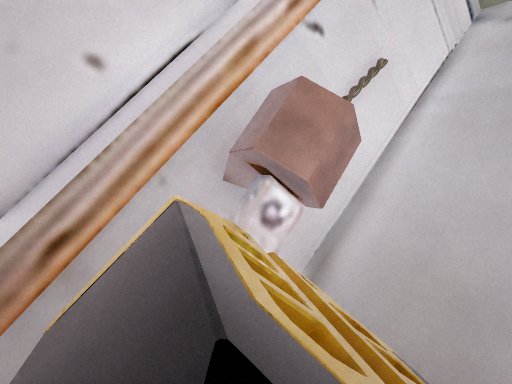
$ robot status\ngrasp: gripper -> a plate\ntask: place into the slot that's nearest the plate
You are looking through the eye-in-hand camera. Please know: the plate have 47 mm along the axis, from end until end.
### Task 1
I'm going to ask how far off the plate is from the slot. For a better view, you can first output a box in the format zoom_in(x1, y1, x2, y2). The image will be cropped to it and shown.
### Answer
zoom_in(230, 90, 410, 270)
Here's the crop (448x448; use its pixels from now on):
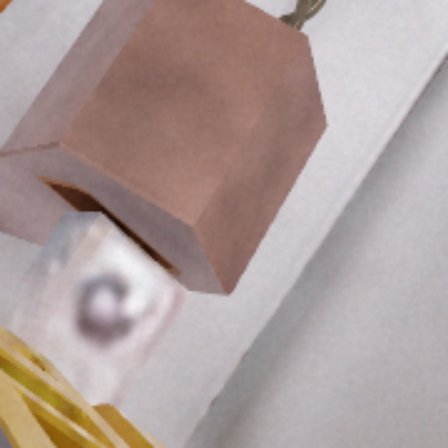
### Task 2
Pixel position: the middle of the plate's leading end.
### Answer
[136, 247]
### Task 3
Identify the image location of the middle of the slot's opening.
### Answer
[110, 225]
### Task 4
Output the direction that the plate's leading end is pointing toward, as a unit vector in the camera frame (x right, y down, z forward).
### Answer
[0.54, -0.82, 0.21]
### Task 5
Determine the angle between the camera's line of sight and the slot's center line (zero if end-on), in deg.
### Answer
72 deg
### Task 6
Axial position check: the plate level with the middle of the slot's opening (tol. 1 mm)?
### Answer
No
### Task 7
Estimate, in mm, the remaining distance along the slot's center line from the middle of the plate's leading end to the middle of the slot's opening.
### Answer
4 mm
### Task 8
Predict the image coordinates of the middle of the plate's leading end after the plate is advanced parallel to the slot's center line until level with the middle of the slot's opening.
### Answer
[153, 218]
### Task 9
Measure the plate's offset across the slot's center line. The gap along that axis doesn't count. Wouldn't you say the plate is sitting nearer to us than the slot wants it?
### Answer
Yes
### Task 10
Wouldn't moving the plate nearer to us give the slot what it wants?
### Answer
No
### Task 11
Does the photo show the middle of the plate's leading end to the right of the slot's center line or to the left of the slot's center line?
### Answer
Right
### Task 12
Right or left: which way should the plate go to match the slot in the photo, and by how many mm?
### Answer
Left, 4 mm
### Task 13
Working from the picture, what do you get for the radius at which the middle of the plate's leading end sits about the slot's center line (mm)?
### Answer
11 mm
